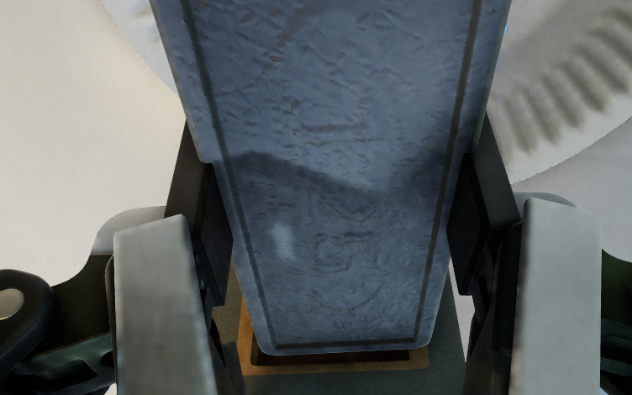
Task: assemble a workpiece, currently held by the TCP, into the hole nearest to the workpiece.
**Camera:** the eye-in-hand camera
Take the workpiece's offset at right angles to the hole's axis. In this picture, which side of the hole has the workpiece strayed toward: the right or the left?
It has strayed toward the right.
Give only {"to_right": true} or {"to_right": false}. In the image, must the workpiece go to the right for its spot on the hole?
{"to_right": false}
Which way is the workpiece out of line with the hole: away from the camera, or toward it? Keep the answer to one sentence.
It is out of line toward the camera.
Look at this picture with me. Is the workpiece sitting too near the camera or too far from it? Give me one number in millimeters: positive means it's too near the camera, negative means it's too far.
+1.9 mm
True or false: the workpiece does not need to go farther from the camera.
False
